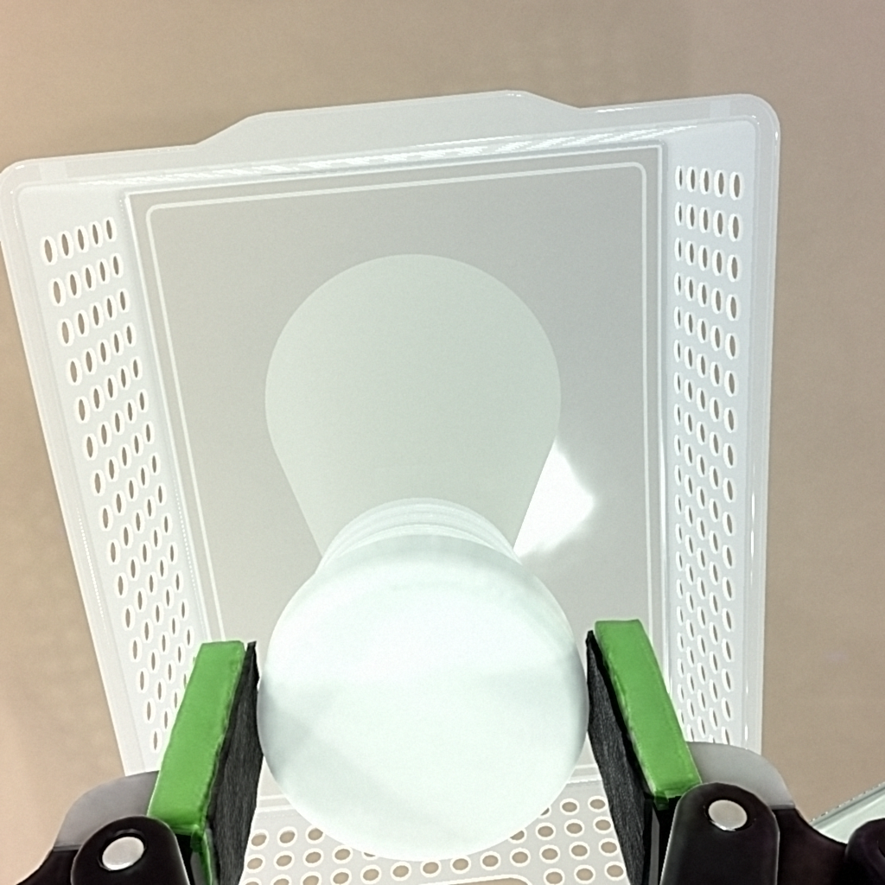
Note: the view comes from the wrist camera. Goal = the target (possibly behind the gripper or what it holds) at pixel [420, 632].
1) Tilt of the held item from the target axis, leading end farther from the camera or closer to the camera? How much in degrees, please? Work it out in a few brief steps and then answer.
Leading end at (422, 678)
10 mm back along its center line: (423, 709)
If it were straight, that would be at (423, 713)
The difference has a component of 3.6 px closer to the camera
At about 5.34 px/mm, that's 3.6 / 5.34 = 0.7 mm
Its back end leans asin(0.7 / 10) = 4° that way, so its leading end points farther from the camera
=> 4 deg farther
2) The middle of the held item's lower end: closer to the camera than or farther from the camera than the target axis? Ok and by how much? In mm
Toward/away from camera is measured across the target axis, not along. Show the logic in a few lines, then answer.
Leading end at (422, 678), target at (420, 632)
Gap along the axis ≈ 26.6 mm
Pushed straight on, it lands at (420, 602)
Its miss has a component of 30.1 px closer to the camera
Scale that way ≈ 4.49 px/mm
Offset = 30.1 / 4.49 = 6.7 mm
=> 6.7 mm closer
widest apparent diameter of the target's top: 230 px
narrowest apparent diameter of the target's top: 201 px
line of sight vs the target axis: 30 deg
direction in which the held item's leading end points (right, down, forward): [-0.04, -0.26, 0.96]
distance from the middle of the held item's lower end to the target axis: 6.7 mm
